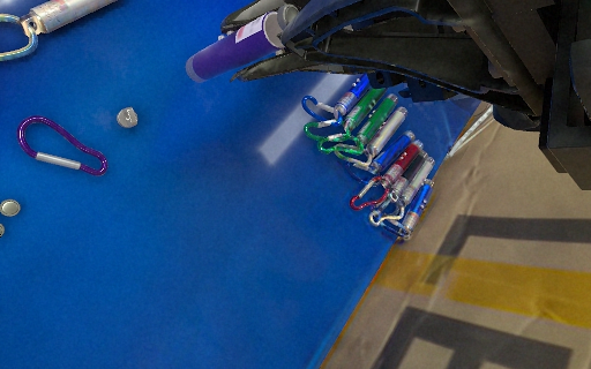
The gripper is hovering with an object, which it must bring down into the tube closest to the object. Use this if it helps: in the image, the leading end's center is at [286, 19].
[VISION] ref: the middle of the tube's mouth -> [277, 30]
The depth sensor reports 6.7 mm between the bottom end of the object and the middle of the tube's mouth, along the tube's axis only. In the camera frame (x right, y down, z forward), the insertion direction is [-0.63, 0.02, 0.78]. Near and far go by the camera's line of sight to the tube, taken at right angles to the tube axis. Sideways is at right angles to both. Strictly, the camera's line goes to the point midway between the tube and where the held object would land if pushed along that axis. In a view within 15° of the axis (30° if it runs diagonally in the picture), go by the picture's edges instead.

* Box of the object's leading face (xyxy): [276, 6, 295, 33]
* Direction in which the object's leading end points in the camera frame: [-0.71, -0.02, 0.71]
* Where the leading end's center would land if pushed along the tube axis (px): [274, 26]
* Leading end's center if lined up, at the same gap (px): [289, 23]
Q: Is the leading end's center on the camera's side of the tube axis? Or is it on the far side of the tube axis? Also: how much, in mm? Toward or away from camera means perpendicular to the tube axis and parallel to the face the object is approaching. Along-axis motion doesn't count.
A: 0.7 mm to the camera's side
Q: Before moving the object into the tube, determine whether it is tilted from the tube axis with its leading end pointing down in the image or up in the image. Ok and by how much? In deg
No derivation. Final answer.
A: 5° up
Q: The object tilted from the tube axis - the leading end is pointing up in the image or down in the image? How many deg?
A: 5° up
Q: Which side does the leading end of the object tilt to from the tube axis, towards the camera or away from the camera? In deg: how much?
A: 4° towards
